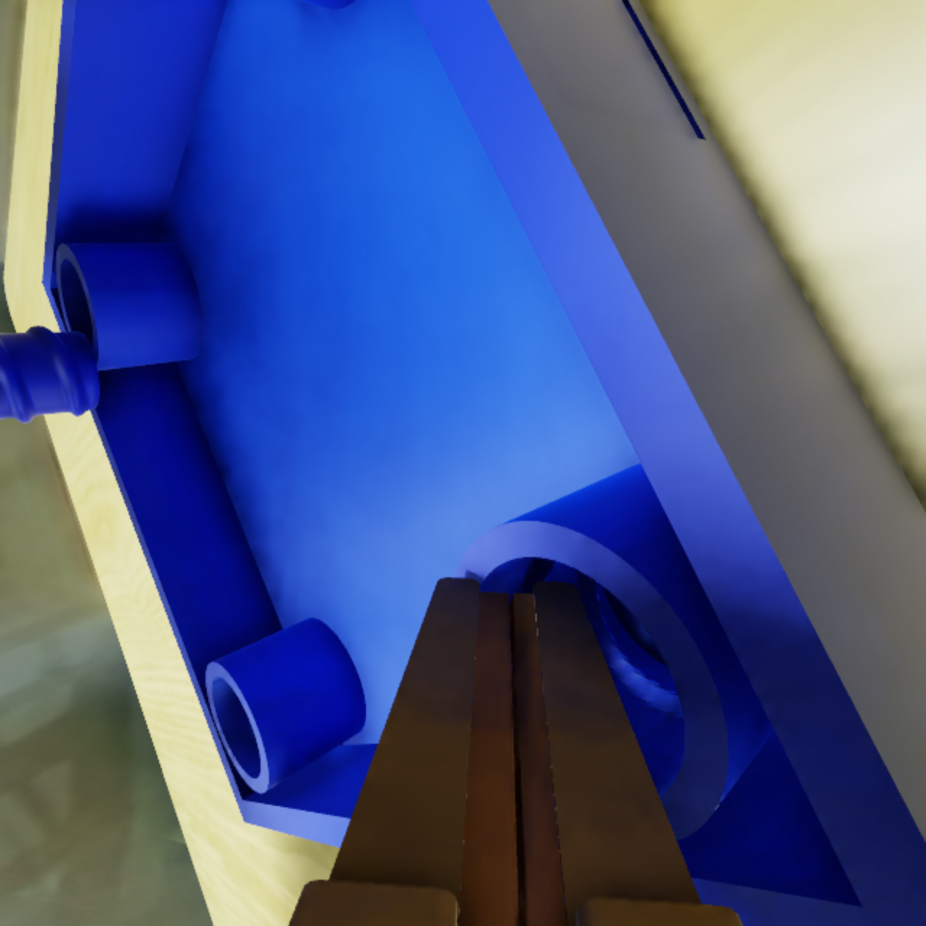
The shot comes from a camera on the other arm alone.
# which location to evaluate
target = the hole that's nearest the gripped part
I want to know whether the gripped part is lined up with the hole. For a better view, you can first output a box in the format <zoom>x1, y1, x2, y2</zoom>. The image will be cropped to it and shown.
<zoom>0, 200, 320, 520</zoom>
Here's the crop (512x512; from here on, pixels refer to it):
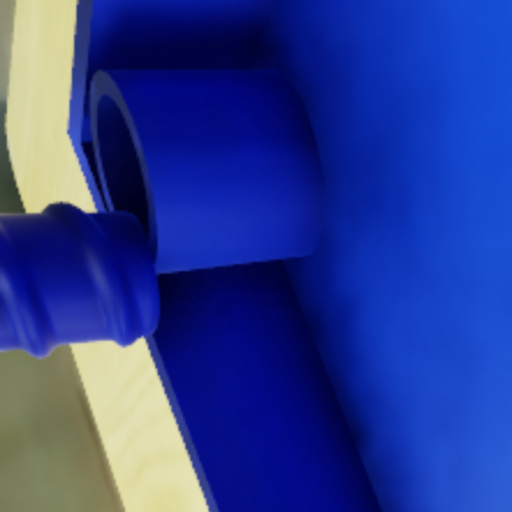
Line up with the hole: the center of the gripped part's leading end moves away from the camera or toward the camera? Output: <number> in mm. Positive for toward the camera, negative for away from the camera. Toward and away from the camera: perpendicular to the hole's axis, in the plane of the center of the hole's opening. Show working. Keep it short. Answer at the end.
Leading end at (140, 275), hole at (122, 175)
Gap along the axis ≈ 0.8 mm
Pushed straight in, it lands at (145, 274)
Its miss has a component of 0.5 px away from the camera
Scale that way ≈ 1.52 px/mm
Offset = 0.5 / 1.52 = 0.3 mm
=> 0.3
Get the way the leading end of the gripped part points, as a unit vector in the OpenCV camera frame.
[0.72, -0.17, 0.68]
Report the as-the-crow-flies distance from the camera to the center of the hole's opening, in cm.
18.7 cm
